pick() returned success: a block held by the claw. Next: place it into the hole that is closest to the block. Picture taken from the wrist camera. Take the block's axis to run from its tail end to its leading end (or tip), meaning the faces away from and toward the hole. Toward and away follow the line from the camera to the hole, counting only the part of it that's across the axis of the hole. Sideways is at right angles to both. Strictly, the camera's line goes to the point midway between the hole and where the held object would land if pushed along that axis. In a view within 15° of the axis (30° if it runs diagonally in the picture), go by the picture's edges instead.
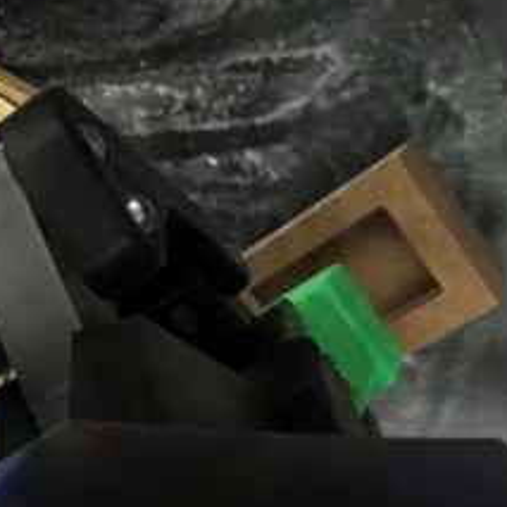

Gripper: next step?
Tilt the block's tail end 2.3° left and 6.2° away from the camera, pivoting on its leading end. Shift the block 0.5 mm right and 9.9 mm towards the camera. Then guide it straight in.
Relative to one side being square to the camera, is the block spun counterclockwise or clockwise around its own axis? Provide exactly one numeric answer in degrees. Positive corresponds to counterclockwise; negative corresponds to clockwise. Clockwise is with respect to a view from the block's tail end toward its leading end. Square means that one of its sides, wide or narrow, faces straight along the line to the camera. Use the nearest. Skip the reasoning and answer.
-24.3
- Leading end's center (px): [281, 361]
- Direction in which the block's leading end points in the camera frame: [0.22, -0.15, 0.96]
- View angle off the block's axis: 29.3°
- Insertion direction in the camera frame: [0.31, -0.21, 0.93]
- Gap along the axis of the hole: 28.8 mm
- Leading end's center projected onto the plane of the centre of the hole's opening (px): [312, 320]
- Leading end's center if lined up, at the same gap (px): [300, 339]
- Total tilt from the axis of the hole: 6.6°
